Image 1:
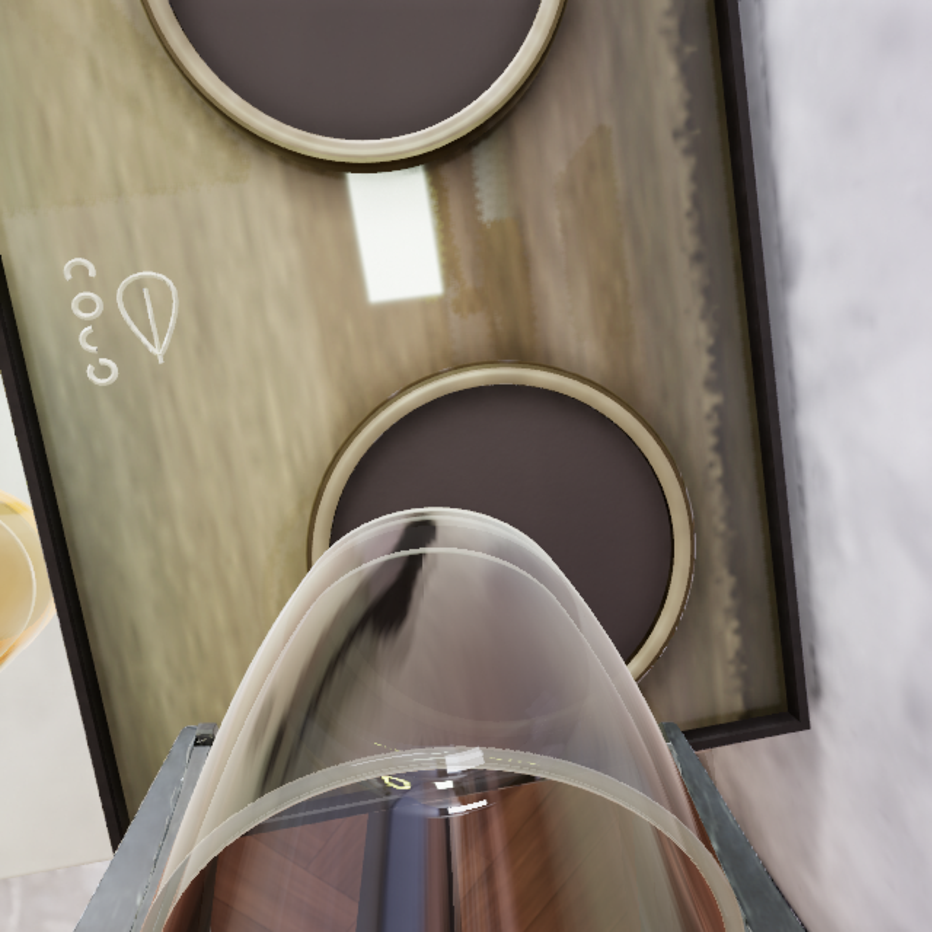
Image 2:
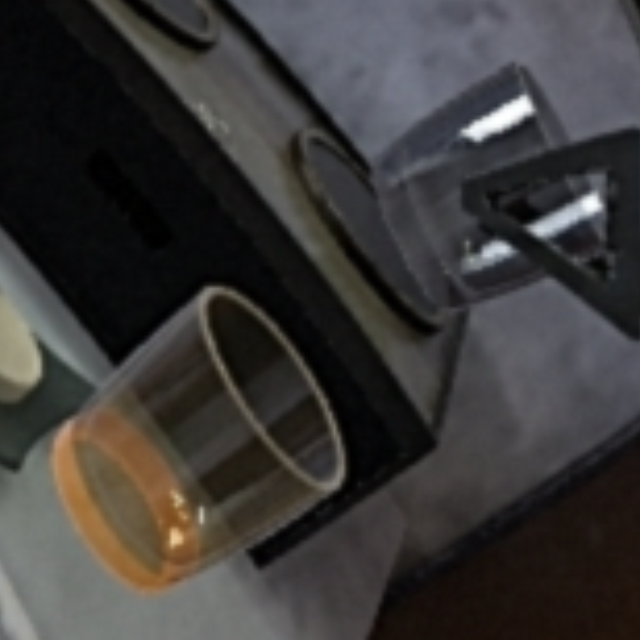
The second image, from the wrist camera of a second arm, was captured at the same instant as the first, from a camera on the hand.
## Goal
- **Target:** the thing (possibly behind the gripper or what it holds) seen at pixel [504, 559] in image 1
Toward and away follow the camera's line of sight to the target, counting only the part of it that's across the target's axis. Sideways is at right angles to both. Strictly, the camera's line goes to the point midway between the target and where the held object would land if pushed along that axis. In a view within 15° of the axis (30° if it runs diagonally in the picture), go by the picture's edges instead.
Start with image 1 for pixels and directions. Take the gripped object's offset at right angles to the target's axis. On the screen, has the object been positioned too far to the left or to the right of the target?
It has been positioned too far to the left.
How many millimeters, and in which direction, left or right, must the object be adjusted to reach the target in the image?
19 mm, right
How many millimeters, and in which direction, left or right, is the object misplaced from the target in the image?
19 mm, left
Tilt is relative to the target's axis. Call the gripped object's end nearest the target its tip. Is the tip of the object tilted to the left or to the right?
The tip is tilted to the right.
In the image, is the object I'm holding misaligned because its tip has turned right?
Yes
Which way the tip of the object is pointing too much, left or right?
It points too much to the right.
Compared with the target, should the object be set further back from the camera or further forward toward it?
Further forward
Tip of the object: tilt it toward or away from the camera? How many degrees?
Away, 10°
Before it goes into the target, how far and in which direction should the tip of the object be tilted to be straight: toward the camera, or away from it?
10° away from the camera
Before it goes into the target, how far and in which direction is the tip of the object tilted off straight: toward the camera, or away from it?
10° toward the camera
